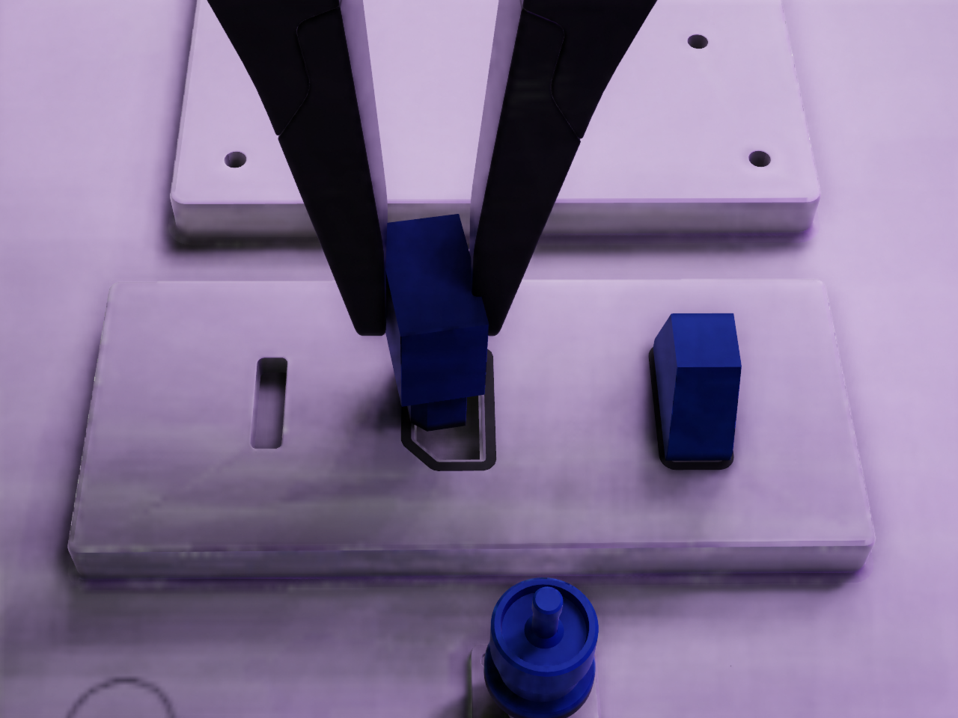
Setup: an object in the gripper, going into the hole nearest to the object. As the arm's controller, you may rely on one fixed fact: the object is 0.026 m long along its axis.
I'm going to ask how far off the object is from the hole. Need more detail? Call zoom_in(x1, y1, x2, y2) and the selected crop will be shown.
zoom_in(270, 240, 540, 510)
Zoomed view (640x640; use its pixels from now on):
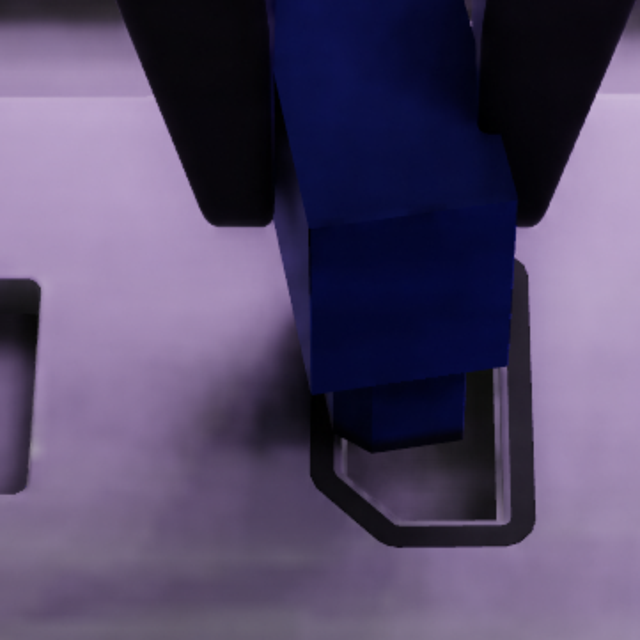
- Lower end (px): [377, 346]
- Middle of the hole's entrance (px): [421, 393]
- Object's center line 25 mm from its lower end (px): [380, 89]
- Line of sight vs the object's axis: 37 degrees
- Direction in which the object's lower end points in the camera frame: [-0.03, 0.62, 0.78]
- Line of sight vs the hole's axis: 34 degrees
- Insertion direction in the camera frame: [-0.02, 0.58, 0.81]
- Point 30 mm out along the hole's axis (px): [421, 103]
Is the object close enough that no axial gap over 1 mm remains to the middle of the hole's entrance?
Yes
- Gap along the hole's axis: 0.7 mm
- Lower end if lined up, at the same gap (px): [421, 387]
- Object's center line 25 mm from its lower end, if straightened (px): [373, 105]
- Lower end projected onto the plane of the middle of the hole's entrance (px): [377, 352]
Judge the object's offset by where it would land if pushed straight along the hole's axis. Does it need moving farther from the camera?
No.
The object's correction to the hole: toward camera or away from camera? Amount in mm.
Toward camera, 3.2 mm.
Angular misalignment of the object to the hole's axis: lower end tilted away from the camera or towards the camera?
Towards
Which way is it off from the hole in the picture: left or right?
Left
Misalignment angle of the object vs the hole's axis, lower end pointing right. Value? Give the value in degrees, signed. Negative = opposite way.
-1
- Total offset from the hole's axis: 4.3 mm
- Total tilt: 3 degrees
